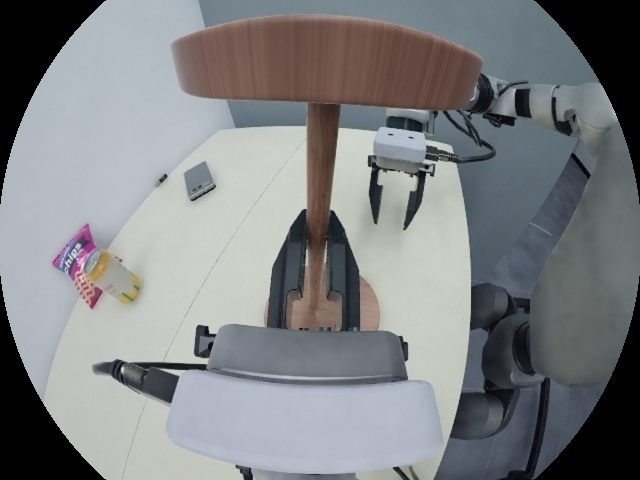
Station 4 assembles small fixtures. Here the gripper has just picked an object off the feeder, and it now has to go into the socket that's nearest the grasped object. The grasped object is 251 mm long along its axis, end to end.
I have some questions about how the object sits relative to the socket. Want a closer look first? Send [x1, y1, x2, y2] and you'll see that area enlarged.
[270, 260, 370, 360]
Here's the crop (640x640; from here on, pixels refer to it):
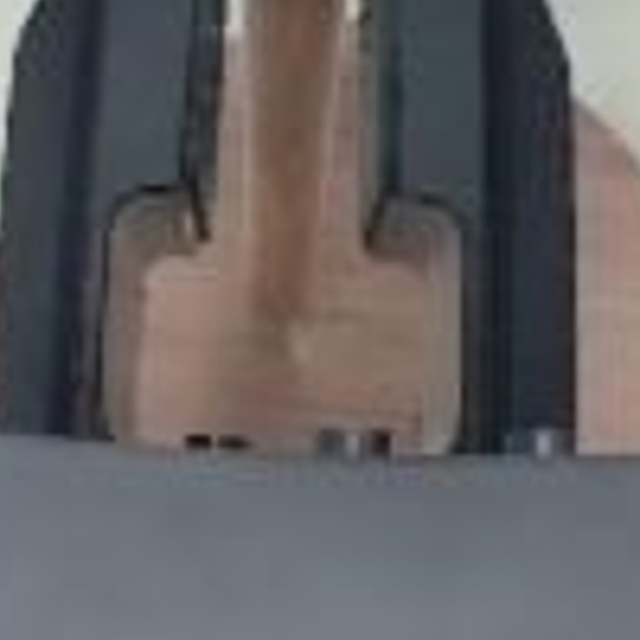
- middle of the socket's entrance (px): [323, 339]
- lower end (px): [279, 294]
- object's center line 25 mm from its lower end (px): [282, 250]
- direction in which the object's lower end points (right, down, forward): [-0.04, 0.56, 0.83]
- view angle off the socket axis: 19°

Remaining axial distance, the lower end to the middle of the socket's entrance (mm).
Can't tell exactly from this far: about 11 to 40 mm. A closer look would settle it.
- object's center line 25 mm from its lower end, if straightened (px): [260, 242]
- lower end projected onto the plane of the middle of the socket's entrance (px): [291, 324]

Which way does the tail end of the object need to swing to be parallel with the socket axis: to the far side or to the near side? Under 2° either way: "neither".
far side

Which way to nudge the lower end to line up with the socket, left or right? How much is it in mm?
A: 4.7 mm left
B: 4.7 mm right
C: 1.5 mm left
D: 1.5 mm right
B

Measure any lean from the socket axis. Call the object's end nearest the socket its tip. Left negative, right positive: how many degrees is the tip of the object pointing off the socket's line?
-7°

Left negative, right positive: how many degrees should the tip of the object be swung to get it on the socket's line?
7°

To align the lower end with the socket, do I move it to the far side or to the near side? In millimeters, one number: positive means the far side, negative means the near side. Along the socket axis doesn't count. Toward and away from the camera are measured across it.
-5.0

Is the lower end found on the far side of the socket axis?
yes
